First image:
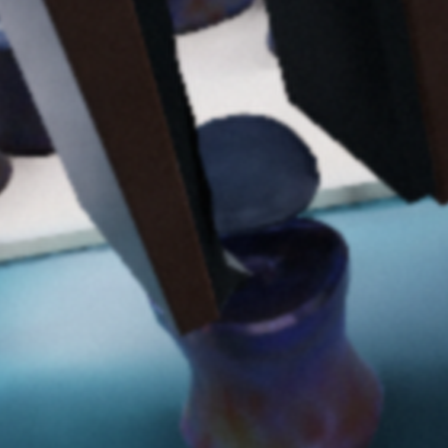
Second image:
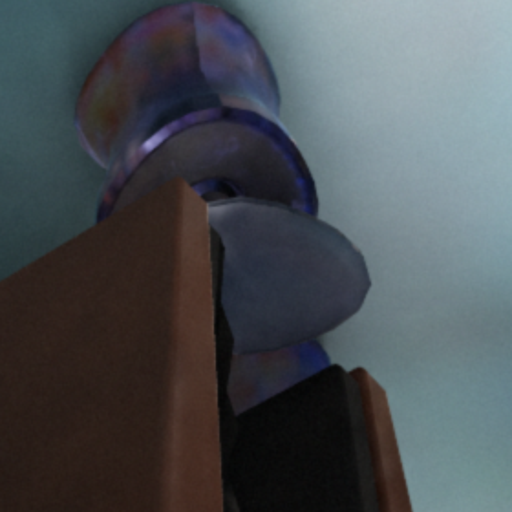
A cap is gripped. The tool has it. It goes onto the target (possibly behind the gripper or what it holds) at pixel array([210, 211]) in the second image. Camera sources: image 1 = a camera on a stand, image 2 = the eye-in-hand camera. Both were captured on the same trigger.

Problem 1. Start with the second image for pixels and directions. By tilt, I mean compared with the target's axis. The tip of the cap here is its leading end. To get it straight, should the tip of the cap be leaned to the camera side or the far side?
Lean it 2.2° to the far side.
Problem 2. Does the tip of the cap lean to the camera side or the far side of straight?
It leans to the camera side, by 2.2°.
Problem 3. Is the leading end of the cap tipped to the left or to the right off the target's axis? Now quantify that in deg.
Right, 12.0°
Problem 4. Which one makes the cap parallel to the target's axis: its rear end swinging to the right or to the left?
Right
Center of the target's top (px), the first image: [247, 268]
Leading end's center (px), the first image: [231, 179]
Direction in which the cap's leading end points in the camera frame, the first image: [0.22, 0.84, 0.50]
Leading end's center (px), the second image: [258, 273]
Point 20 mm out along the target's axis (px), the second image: [251, 359]
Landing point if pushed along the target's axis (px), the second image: [238, 206]
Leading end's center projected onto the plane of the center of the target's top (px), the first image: [250, 255]
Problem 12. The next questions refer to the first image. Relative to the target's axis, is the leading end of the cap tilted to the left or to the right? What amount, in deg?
Left, 1.2°
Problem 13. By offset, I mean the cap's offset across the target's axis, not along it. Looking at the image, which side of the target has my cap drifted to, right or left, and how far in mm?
Right, 1 mm
